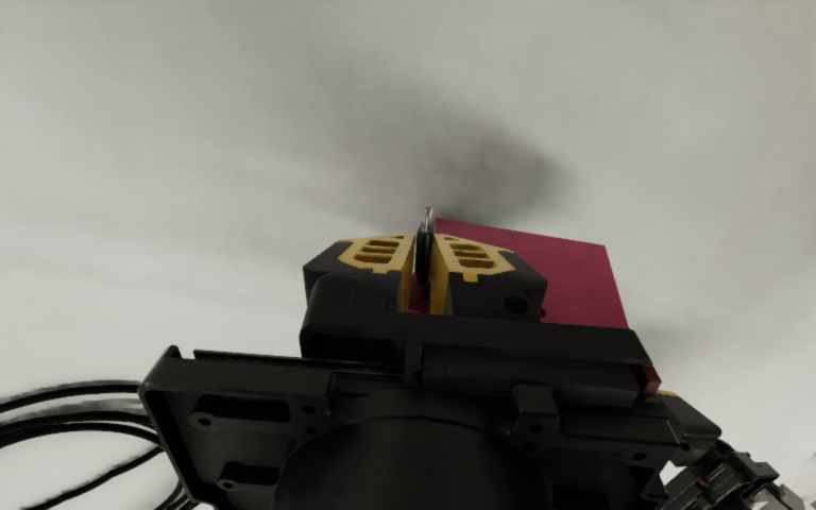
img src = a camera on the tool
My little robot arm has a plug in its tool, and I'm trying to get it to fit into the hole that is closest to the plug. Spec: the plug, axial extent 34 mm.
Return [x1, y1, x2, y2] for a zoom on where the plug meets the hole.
[340, 170, 480, 310]
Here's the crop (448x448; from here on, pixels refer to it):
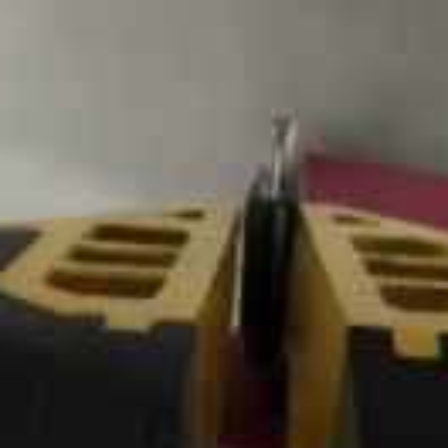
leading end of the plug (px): (261, 357)
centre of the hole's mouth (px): (284, 385)
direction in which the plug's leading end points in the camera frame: [-0.05, 0.82, 0.57]
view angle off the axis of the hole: 51.9 degrees
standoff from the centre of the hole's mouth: 1.6 mm
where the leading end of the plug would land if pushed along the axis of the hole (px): (260, 367)
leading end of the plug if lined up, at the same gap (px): (285, 376)
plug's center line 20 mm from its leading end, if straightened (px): (272, 230)
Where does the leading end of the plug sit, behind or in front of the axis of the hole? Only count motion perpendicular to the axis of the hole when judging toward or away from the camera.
behind
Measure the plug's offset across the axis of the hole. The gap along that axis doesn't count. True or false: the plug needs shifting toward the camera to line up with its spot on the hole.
True
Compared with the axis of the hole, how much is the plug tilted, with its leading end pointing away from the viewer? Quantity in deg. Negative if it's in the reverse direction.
1.2
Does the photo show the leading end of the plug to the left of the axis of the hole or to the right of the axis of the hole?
left
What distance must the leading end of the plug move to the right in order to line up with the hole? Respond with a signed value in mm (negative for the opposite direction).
3.5
